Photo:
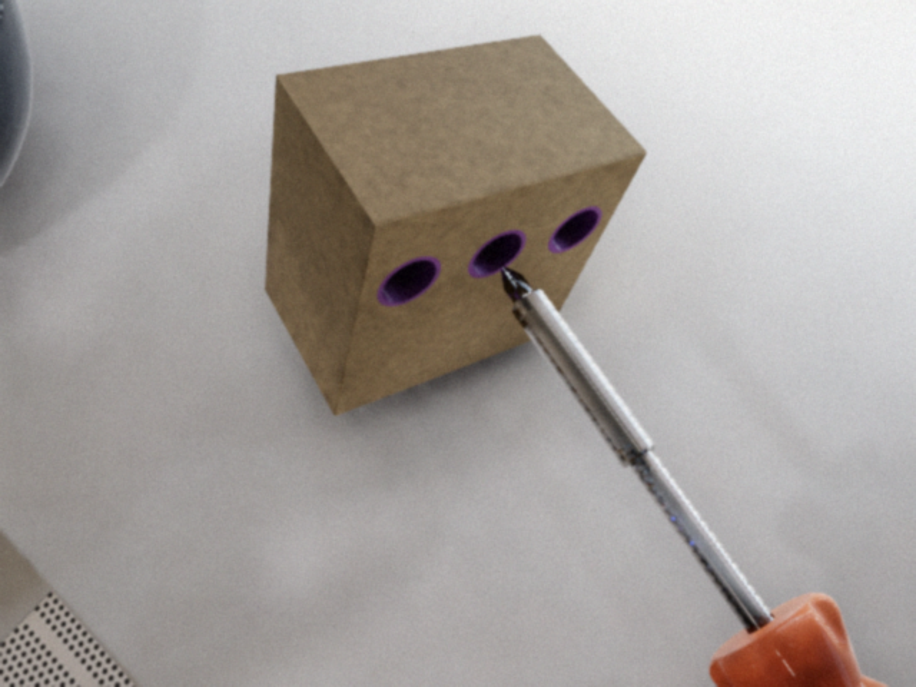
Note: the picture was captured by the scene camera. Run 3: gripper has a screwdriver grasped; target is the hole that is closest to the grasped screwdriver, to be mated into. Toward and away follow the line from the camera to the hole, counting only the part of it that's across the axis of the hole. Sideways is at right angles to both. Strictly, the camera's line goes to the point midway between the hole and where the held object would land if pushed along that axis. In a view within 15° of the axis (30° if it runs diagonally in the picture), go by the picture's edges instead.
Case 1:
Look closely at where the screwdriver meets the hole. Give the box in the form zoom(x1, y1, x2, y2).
zoom(420, 230, 590, 400)
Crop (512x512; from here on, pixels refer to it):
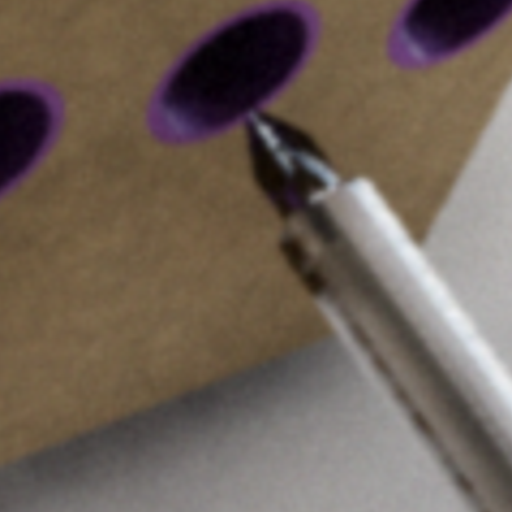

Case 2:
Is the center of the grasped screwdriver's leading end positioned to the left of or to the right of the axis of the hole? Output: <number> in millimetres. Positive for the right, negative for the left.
-0.9

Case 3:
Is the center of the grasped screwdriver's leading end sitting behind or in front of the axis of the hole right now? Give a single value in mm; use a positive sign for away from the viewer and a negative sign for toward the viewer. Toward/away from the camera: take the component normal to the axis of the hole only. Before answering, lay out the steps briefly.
Leading end at (250, 113), hole at (234, 73)
Gap along the axis ≈ 2.8 mm
Pushed straight in, it lands at (233, 89)
Its miss has a component of 12.4 px away from the viewer
Scale that way ≈ 5.41 px/mm
Offset = 12.4 / 5.41 = 2.3 mm
=> +2.3
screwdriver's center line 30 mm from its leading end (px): (449, 390)
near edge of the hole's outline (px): (209, 39)
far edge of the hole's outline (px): (257, 105)
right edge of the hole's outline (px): (305, 20)
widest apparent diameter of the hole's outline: 175 px
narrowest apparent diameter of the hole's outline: 81 px
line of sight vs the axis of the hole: 62 degrees
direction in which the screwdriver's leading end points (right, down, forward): [-0.52, -0.78, 0.34]
